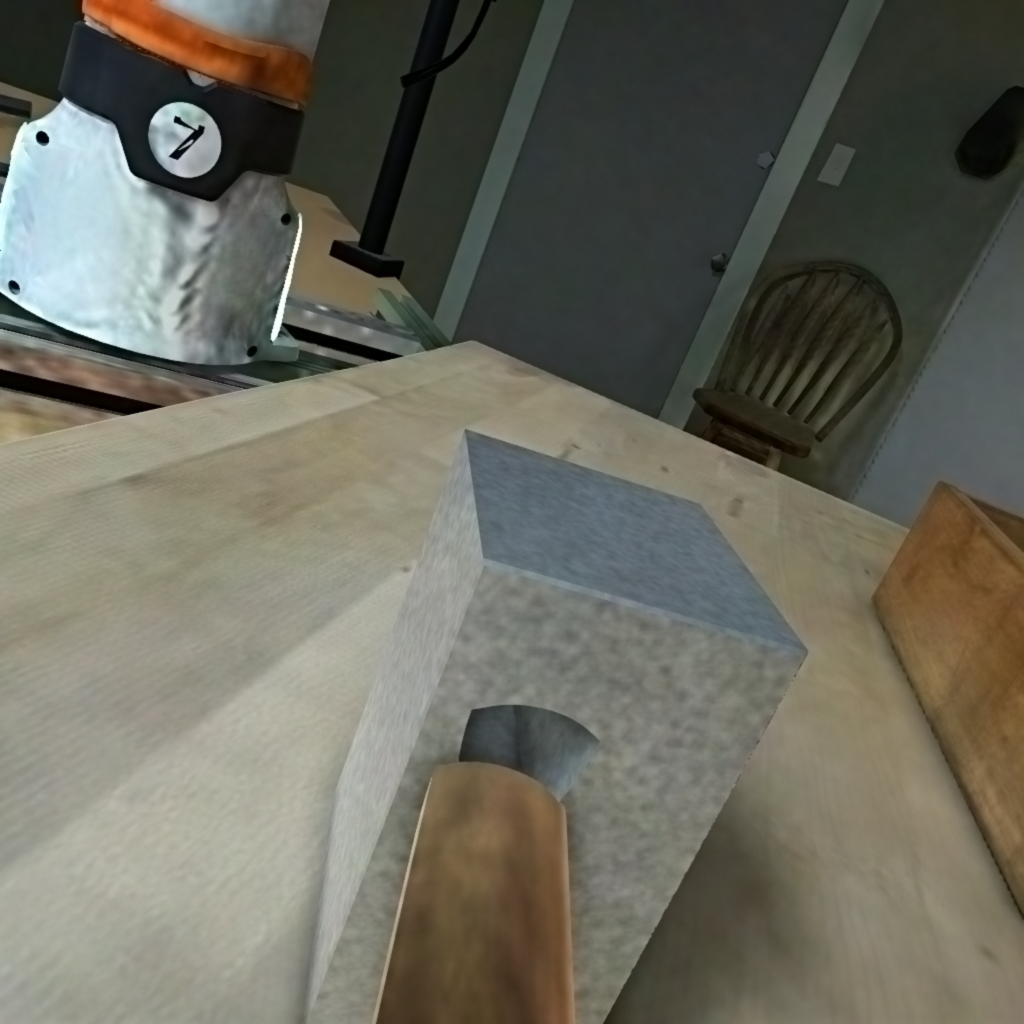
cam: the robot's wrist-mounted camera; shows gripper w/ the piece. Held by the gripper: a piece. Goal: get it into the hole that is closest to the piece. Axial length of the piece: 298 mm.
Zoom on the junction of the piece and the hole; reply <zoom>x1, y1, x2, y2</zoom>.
<zoom>270, 544, 750, 1024</zoom>
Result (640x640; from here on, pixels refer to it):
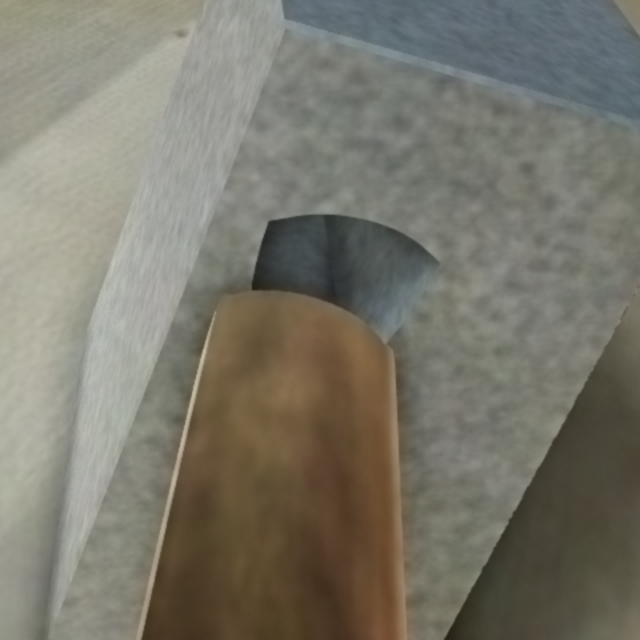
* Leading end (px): (285,368)
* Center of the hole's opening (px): (333,293)
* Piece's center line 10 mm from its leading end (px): (272,479)
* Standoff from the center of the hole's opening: 11.8 mm
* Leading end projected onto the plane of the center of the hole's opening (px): (275,262)
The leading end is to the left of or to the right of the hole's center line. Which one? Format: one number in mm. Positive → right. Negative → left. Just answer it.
-4.3
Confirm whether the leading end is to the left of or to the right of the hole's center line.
Left
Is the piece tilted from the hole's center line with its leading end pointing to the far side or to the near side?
Far side
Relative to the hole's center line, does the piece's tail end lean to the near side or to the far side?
Near side
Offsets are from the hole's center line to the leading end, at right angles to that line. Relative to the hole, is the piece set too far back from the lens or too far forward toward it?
Too far forward toward the lens, 3.8 mm.
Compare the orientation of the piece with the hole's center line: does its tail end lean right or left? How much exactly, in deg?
8 degrees left
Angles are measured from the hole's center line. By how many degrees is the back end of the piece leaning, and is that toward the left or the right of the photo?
8°, toward the left.
